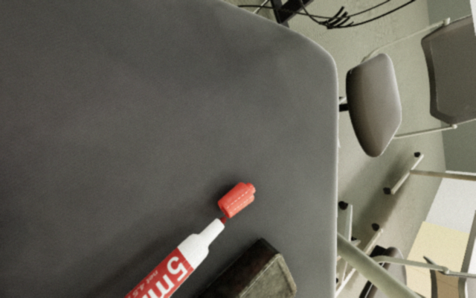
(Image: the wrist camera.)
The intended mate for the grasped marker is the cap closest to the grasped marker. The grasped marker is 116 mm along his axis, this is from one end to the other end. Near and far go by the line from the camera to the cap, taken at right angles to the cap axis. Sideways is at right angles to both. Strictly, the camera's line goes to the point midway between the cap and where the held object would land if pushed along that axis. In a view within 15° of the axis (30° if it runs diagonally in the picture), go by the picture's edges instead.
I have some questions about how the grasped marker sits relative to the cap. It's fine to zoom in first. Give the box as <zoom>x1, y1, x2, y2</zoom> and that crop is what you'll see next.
<zoom>170, 180, 270, 280</zoom>
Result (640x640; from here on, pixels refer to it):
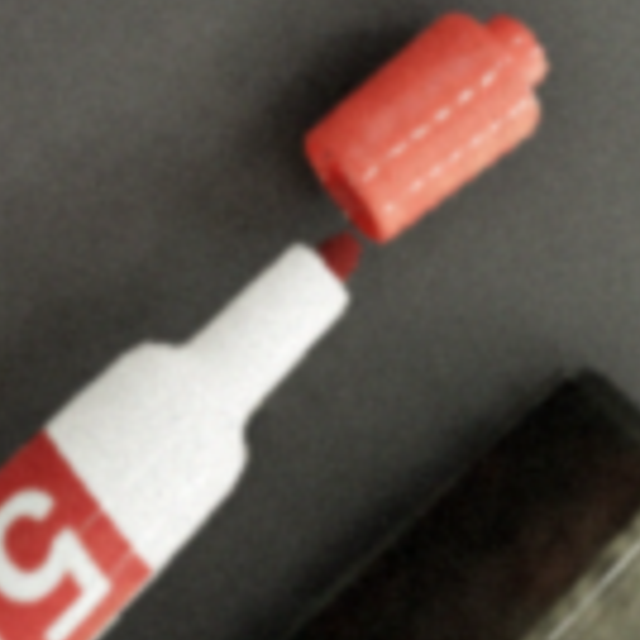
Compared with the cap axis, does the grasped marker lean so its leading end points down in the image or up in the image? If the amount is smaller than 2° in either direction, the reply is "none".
Up
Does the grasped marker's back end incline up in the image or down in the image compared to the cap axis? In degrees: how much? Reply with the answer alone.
Down, 5°
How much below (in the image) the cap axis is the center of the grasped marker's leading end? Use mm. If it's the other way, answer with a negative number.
5.3
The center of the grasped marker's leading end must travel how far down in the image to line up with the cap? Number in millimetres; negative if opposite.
-5.3
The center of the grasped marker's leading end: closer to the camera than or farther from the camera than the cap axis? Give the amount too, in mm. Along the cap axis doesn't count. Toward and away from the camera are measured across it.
Unclear from this view: probably between 6.0 mm closer and 6.0 mm farther. I'd look again from closer, or from another side.
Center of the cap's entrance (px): (341,190)
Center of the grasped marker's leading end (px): (354,239)
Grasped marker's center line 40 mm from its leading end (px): (56,542)
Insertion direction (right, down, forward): [0.75, -0.49, 0.44]
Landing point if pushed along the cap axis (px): (374,223)
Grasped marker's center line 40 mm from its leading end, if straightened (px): (36,508)
